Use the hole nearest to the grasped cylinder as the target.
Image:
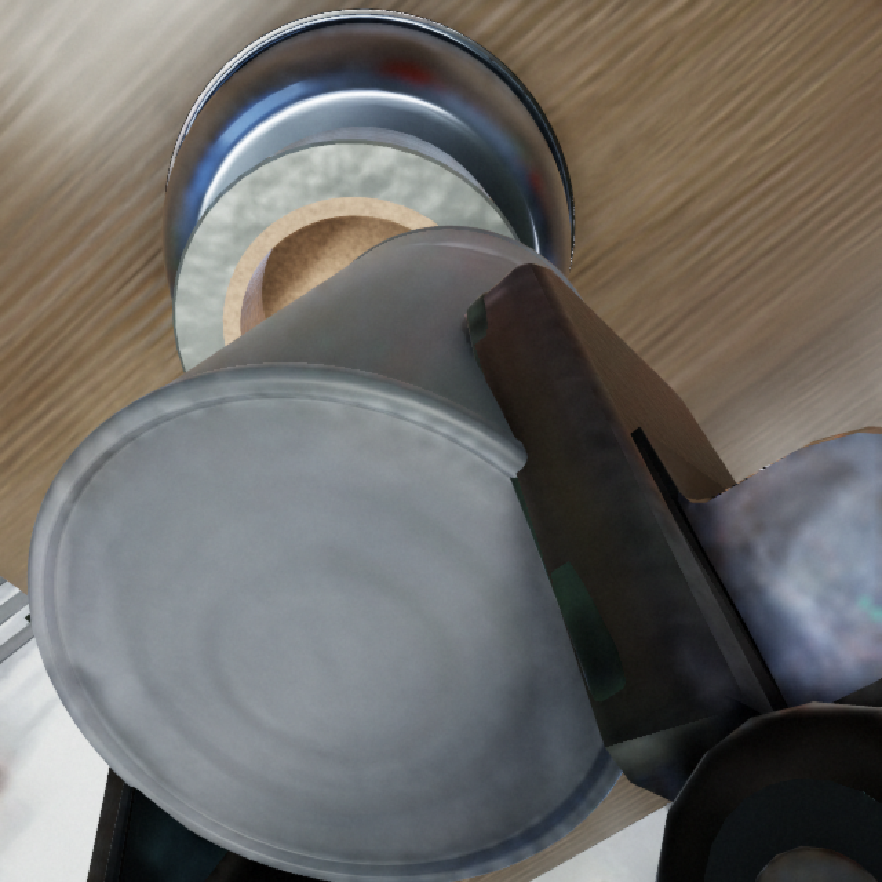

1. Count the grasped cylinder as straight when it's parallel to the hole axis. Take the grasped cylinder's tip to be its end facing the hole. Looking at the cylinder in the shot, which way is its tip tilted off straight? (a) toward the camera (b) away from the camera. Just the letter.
b
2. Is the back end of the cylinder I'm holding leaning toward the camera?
Yes.
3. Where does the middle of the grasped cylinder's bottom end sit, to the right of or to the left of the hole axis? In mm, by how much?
right, 15.3 mm
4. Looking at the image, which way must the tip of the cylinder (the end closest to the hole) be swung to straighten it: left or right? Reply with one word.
left
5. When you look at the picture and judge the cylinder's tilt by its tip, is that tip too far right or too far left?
The tip is too far right.
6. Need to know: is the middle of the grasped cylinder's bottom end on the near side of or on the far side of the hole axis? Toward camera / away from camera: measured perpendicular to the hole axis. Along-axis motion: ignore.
near side
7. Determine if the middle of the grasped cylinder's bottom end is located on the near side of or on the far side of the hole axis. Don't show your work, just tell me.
near side
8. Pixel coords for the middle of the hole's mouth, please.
(359, 335)
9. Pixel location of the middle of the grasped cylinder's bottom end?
(452, 377)
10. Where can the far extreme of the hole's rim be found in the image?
(362, 441)
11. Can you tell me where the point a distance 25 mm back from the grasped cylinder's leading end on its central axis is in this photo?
(421, 445)
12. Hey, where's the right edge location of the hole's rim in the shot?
(475, 336)
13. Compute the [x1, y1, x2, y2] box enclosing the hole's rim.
[240, 216, 475, 440]
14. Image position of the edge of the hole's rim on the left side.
(240, 335)
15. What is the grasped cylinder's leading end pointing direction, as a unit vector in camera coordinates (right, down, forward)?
[0.16, -0.39, 0.91]
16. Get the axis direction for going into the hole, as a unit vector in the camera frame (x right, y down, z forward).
[-0.05, -0.44, 0.90]
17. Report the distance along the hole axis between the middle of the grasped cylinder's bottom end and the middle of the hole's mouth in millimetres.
35.7 mm
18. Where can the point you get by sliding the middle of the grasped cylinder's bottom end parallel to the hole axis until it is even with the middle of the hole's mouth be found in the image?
(440, 308)
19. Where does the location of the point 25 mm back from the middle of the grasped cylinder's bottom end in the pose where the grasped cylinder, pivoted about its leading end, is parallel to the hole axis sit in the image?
(466, 455)
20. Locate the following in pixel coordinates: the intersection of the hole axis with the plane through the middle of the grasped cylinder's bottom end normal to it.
(348, 411)
